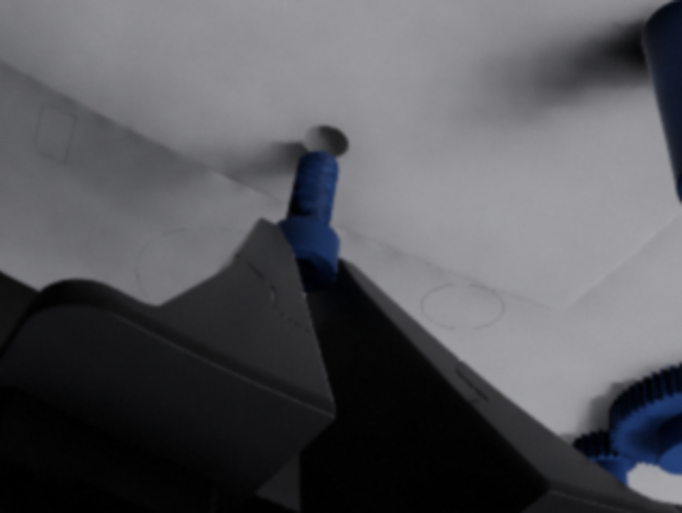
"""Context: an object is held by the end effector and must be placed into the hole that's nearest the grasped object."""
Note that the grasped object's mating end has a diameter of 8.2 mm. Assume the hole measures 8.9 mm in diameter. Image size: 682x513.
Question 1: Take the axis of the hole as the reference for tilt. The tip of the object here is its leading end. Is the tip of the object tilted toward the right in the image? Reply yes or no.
no
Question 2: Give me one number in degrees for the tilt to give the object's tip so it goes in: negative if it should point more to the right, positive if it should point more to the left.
-2°
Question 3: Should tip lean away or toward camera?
toward
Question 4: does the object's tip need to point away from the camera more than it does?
no
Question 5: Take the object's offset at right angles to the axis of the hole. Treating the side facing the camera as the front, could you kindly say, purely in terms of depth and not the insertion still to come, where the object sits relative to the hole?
Behind it
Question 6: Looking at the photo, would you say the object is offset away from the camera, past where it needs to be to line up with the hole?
Yes
